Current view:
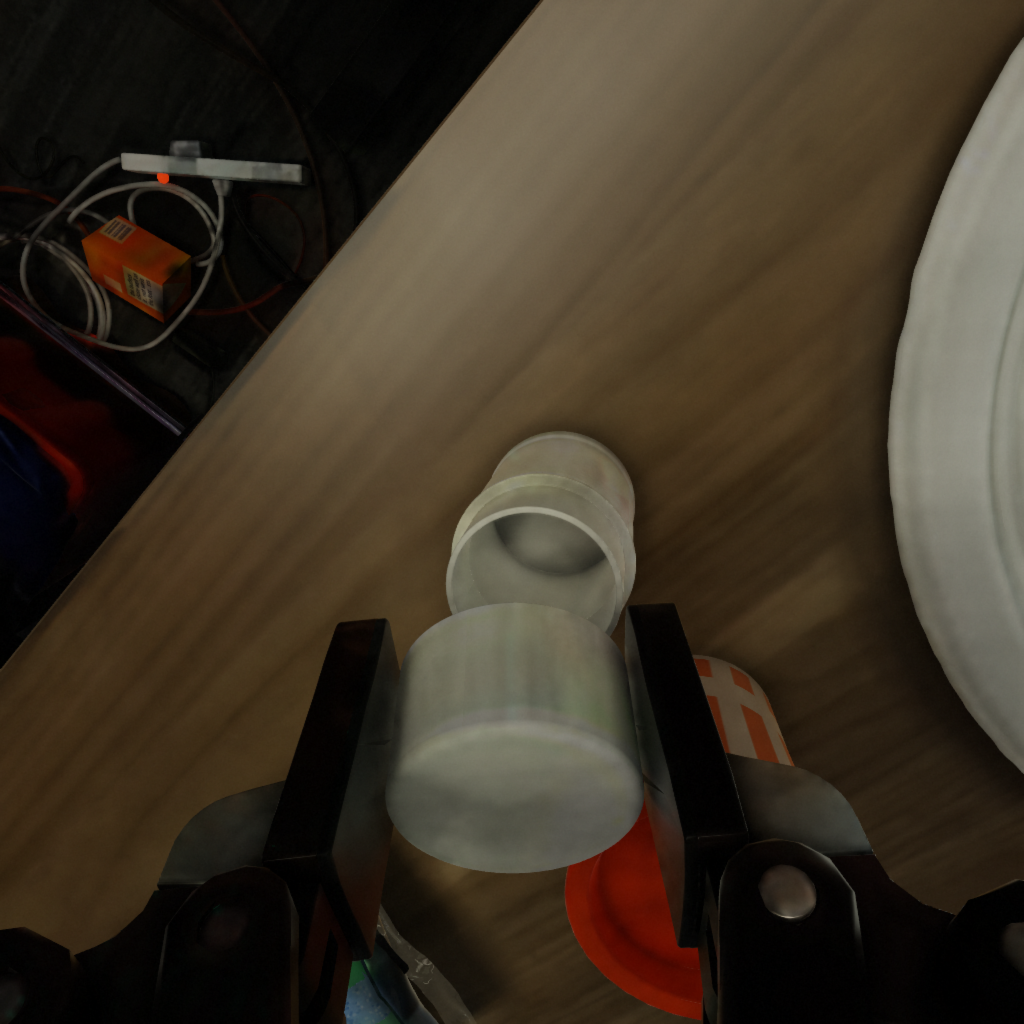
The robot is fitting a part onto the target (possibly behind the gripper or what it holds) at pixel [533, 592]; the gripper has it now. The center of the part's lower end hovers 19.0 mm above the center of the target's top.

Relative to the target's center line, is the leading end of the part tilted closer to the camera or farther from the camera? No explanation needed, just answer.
Closer
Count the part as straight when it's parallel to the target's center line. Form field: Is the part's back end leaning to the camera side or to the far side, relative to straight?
The back end leans 16° to the far side.
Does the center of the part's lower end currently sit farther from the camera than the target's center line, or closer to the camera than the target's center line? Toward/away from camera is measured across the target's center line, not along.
Farther
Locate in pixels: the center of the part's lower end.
(513, 683)
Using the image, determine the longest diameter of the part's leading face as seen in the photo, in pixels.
227 px
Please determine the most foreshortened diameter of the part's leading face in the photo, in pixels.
150 px
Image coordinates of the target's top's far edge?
(511, 668)
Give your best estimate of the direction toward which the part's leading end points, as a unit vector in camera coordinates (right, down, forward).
[-0.01, -0.61, 0.79]
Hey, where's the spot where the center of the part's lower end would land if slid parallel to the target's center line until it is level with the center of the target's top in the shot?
(530, 622)
